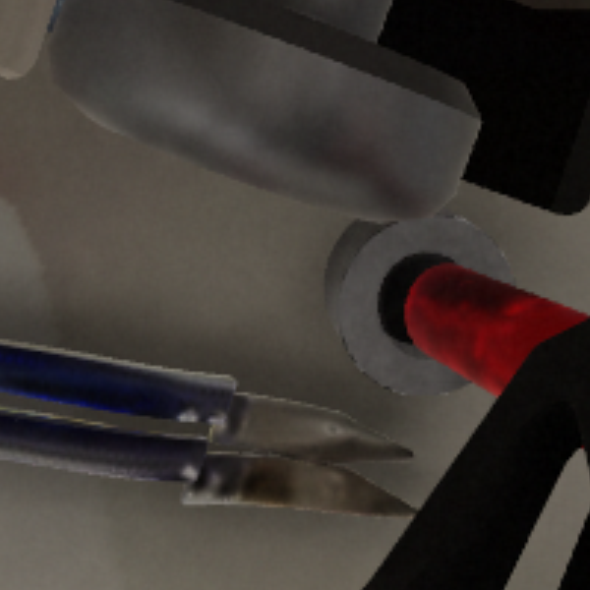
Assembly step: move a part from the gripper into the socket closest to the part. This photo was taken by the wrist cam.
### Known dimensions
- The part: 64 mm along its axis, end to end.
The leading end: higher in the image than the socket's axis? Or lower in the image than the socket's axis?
Higher
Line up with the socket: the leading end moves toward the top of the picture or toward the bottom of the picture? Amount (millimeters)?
Down, 7.2 mm
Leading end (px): (445,310)
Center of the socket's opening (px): (428,305)
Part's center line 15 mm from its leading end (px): (489,330)
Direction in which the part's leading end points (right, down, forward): [-0.41, 0.02, 0.91]
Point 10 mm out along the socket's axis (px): (440,317)
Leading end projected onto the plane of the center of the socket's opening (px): (397,264)
